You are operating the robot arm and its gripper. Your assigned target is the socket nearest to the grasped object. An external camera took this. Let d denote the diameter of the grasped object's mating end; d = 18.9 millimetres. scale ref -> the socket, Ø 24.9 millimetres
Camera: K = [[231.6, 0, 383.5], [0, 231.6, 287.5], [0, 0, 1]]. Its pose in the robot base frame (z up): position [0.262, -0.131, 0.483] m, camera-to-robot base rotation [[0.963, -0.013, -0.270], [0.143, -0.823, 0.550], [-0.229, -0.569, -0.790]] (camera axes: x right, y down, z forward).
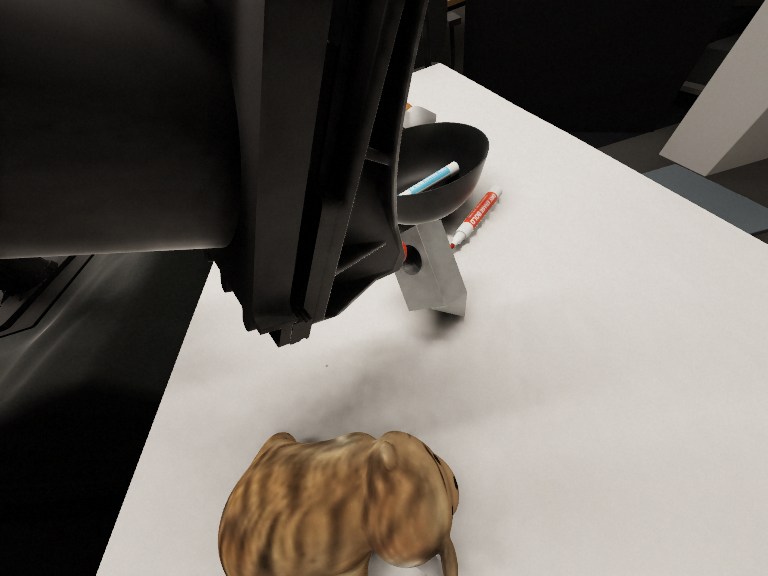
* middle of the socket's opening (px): [409, 260]
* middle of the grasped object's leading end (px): [398, 250]
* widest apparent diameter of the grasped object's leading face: 25 px
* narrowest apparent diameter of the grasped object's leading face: 17 px
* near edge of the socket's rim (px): [420, 256]
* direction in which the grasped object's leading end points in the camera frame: [0.73, -0.31, 0.61]
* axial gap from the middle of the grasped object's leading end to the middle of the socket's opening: 21.9 mm
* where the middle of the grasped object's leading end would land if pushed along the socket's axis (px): [418, 244]
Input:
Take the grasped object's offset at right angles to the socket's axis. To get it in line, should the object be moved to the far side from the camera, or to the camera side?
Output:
To the far side from the camera, 13.5 mm.
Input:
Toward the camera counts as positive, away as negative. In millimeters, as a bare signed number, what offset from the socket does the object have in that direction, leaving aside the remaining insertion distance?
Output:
13.5
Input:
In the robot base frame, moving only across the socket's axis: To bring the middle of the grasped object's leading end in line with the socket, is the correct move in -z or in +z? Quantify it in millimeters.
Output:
13.8 mm -z
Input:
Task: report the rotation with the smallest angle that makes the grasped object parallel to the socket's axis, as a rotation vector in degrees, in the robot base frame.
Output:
[0, 0, 0]
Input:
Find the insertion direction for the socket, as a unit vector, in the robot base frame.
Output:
[0.54, 0.69, -0.48]
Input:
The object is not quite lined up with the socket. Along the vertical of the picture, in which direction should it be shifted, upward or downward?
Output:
Downward
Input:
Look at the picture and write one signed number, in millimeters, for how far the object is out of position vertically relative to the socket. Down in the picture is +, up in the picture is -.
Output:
-9.4 mm
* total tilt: 0.4°
